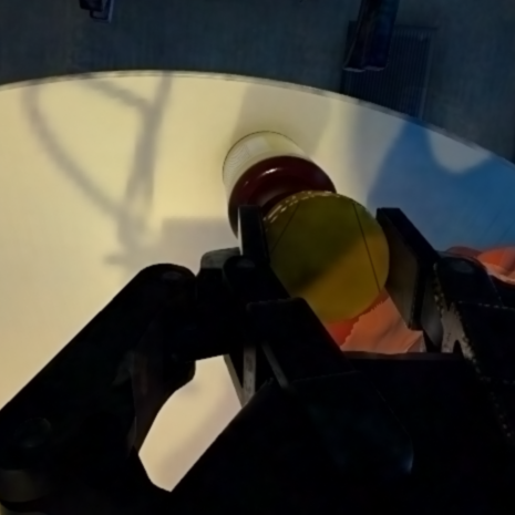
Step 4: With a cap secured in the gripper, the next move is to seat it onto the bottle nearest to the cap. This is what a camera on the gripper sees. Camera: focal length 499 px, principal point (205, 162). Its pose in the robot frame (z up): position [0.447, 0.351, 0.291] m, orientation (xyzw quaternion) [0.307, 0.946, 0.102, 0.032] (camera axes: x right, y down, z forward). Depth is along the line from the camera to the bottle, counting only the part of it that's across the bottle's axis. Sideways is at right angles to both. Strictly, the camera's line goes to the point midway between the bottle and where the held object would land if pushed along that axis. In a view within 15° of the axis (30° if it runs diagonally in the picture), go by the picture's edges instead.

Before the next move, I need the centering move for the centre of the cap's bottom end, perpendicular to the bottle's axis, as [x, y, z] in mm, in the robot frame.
[3.9, 2.5, 0.0]

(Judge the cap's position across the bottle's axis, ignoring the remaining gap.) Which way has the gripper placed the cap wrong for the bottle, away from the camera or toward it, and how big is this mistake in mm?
Toward the camera, 3.0 mm.

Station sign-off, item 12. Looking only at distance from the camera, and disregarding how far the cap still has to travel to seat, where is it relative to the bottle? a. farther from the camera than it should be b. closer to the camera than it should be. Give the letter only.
b

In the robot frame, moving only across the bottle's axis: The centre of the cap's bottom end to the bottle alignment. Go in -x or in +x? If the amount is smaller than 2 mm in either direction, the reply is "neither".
+x

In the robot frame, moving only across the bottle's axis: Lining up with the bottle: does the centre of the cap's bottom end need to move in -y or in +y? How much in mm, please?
+y, 2.5 mm

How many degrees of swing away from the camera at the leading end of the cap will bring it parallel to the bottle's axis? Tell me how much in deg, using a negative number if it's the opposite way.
-9

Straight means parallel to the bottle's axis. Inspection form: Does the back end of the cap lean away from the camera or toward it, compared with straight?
The back end leans 9° toward the camera.

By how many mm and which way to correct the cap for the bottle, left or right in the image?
3.5 mm left

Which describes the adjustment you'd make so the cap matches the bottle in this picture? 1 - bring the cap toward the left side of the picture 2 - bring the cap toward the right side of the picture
1

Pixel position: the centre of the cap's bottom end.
(314, 249)

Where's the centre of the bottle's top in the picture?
(294, 231)

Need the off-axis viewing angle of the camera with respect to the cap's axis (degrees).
17°

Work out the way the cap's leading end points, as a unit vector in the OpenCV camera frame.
[0.01, -0.04, 1.00]

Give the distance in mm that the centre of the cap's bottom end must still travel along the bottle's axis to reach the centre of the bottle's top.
29.2 mm

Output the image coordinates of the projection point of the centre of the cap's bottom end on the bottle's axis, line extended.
(309, 261)

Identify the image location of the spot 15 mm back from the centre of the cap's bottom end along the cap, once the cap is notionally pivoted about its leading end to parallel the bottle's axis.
(325, 268)

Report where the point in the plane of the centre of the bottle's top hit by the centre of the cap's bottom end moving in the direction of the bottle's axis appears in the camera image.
(298, 221)

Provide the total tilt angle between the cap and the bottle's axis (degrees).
10°
